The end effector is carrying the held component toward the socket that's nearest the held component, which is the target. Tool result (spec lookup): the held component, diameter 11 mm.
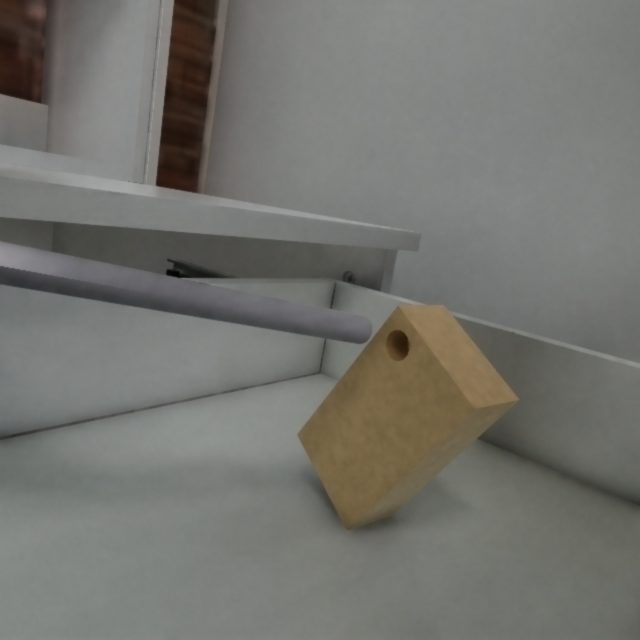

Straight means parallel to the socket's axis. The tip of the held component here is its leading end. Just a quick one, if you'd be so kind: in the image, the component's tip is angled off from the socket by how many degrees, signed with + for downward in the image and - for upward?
+10°
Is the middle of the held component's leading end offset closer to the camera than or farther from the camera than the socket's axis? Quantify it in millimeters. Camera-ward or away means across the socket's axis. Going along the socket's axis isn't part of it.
farther, 6 mm
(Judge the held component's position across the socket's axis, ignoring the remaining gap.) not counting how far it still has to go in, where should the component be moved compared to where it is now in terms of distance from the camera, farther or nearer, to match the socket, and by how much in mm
nearer, 6 mm
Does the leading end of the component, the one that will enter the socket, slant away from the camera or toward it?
toward
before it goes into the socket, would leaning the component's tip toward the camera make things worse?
yes
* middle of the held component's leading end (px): (364, 330)
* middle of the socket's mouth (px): (397, 345)
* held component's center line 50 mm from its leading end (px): (253, 310)
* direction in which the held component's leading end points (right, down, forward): [0.80, 0.15, 0.58]
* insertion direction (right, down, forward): [0.76, -0.01, 0.65]
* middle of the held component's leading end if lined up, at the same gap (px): (377, 346)
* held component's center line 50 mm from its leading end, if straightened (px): (259, 334)
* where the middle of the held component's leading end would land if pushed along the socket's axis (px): (384, 330)
